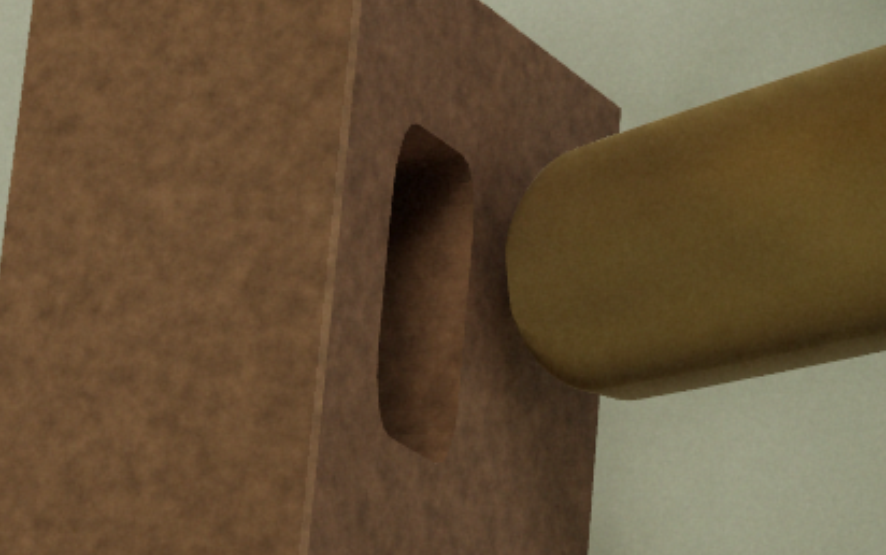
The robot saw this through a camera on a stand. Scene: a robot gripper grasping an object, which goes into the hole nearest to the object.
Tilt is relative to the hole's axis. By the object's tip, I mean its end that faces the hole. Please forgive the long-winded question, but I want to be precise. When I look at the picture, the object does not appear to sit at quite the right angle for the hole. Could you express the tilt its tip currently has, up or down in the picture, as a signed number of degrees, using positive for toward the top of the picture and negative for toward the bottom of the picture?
-9°

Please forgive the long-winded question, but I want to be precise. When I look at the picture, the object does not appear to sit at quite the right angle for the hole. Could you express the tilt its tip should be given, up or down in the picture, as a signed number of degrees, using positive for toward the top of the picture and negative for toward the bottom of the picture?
+9°

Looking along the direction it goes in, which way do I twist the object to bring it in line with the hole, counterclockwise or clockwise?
Twist it 8° clockwise.

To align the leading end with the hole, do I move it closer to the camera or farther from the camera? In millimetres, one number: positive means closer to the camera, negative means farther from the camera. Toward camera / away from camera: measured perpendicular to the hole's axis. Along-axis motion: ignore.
12.9

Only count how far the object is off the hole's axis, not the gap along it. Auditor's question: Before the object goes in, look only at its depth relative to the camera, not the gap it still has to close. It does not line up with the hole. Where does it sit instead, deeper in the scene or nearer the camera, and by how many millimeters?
Deeper in the scene, 12.9 mm

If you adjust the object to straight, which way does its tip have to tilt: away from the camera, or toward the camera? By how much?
Toward the camera, 6 degrees

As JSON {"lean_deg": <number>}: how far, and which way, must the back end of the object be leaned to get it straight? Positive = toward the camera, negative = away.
{"lean_deg": -6}

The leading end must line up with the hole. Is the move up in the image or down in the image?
up

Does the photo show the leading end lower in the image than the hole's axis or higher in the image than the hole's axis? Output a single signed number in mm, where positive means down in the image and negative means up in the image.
0.6
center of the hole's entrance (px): (426, 292)
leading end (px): (539, 291)
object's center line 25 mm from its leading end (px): (798, 221)
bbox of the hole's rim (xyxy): [377, 126, 473, 460]
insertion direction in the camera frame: [-0.80, 0.10, 0.59]
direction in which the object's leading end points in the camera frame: [-0.71, 0.25, 0.66]
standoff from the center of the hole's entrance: 3.6 mm
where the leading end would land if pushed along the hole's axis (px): (500, 294)
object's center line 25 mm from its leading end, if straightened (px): (821, 270)
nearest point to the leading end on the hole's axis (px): (465, 289)
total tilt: 11 degrees
